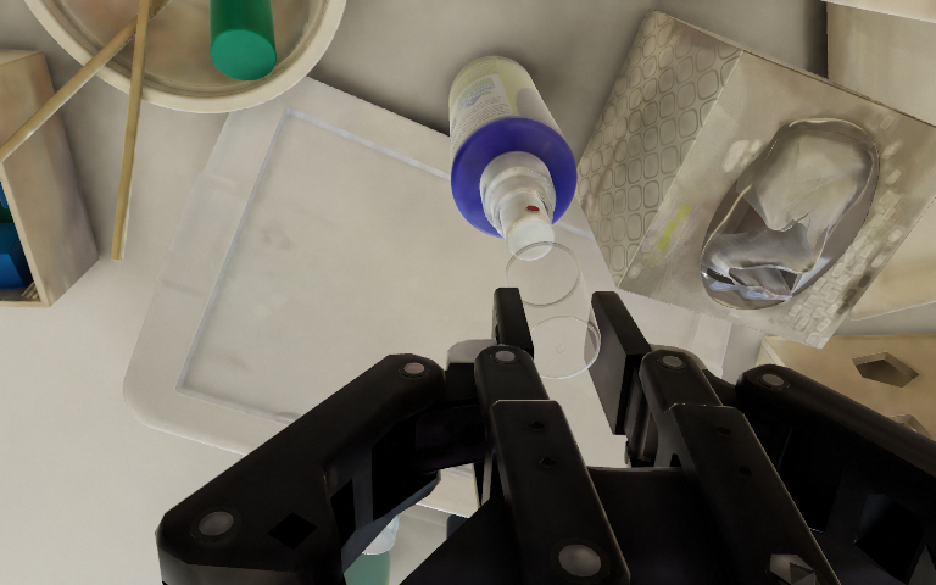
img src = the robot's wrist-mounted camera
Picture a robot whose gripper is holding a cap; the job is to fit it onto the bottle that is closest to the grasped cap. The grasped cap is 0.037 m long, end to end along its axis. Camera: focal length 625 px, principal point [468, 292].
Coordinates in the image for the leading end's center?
[542, 275]

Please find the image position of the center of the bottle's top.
[530, 239]

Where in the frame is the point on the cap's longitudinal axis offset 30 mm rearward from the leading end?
[556, 333]

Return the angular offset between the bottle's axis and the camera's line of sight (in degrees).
26°

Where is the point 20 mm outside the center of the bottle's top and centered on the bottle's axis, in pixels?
[538, 268]

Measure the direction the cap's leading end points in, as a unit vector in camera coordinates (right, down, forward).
[-0.02, -0.53, 0.85]

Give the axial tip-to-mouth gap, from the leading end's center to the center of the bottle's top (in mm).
17.9 mm

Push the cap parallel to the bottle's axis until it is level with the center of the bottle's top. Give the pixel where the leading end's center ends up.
[535, 249]

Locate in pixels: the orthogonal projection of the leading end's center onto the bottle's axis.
[537, 265]

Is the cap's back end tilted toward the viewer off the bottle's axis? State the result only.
no

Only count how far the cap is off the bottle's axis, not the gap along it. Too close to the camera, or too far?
Too far.

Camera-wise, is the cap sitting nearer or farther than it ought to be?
farther

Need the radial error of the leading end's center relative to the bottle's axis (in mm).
3.8 mm
